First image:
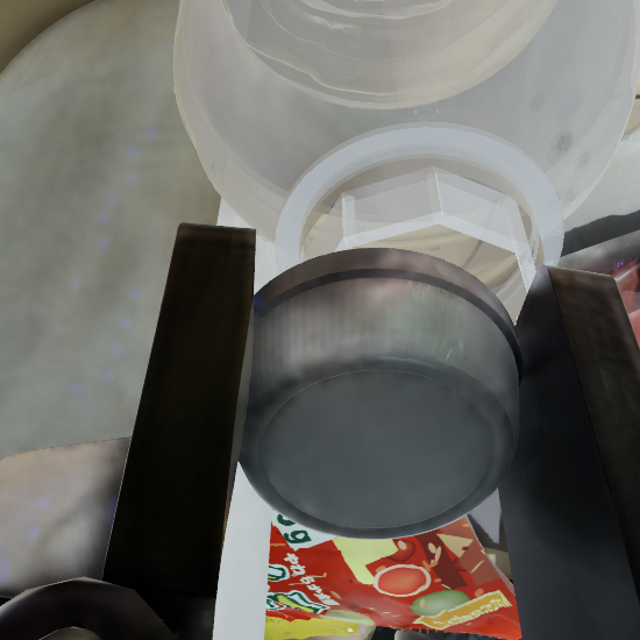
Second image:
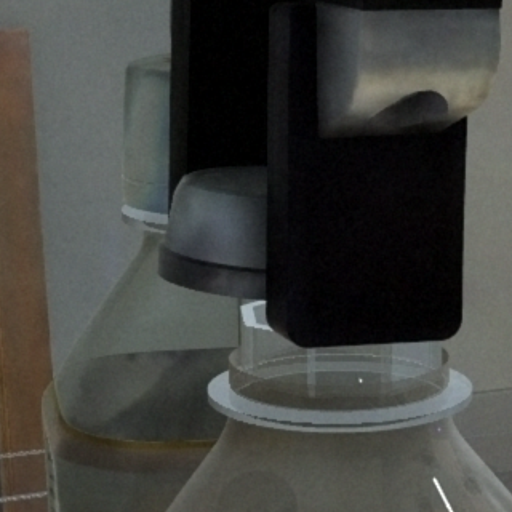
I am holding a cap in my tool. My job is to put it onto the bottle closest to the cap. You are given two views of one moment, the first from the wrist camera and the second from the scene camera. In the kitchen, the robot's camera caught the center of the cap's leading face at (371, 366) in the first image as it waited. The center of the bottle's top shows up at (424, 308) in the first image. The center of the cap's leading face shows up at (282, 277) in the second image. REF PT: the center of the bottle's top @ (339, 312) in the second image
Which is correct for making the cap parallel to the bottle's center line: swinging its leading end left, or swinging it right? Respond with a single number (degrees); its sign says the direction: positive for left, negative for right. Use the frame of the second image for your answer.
-4
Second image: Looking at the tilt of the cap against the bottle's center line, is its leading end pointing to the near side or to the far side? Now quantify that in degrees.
near side, 2°
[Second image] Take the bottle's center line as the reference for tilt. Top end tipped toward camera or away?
away
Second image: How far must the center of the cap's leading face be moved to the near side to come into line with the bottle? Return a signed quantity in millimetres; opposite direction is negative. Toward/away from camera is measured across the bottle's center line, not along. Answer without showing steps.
2.3
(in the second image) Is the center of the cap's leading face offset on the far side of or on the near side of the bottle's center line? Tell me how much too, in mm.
far side, 2.3 mm
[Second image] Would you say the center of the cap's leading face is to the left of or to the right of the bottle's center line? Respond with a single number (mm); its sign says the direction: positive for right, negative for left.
-6.7
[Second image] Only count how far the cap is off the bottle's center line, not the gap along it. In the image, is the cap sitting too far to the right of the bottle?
No
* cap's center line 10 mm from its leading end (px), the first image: (375, 443)
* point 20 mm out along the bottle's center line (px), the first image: (444, 478)
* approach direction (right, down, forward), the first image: [0.03, -0.63, 0.77]
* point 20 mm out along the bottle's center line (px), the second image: (337, 144)
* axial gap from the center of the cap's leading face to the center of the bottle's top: 3.7 mm
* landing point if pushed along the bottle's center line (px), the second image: (283, 308)
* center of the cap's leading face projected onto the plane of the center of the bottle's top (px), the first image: (370, 339)
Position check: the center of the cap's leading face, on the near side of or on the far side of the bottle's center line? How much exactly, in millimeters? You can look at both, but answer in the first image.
far side, 4.0 mm
